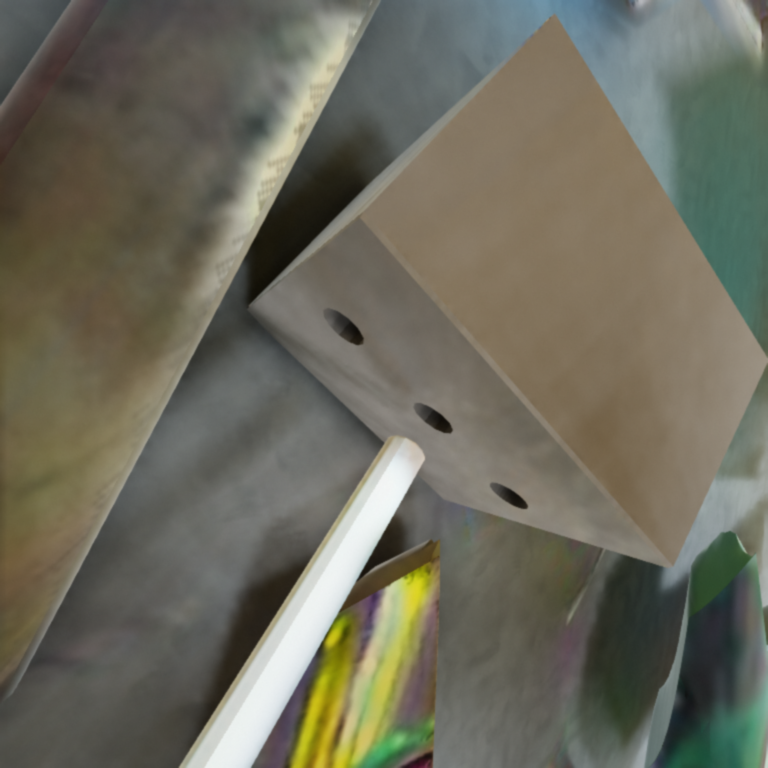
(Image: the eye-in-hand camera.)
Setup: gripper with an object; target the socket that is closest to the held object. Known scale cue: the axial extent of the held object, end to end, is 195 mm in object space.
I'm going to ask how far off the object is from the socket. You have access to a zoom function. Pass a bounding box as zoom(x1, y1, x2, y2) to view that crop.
zoom(250, 360, 520, 630)
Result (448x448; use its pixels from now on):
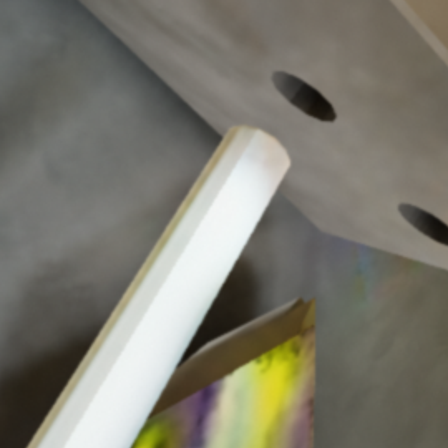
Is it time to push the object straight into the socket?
Not yet. Tilt the object's back end 5° to the left and 13° further from the camera, pivoting on its leading end. Shift the object 0.001 m to the right and 0.003 m nearer to the camera. Then slide it straight in.
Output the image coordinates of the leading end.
(260, 145)
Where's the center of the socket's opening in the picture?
(303, 96)
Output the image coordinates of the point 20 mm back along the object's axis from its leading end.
(168, 298)
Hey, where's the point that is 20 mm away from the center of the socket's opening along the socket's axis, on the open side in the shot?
(194, 244)
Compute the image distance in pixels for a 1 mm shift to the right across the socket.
9.1
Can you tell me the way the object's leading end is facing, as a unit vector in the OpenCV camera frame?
[0.48, -0.69, 0.54]
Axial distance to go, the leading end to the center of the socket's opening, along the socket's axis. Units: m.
0.006 m
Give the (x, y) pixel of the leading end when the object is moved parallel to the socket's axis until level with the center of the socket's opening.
(293, 101)
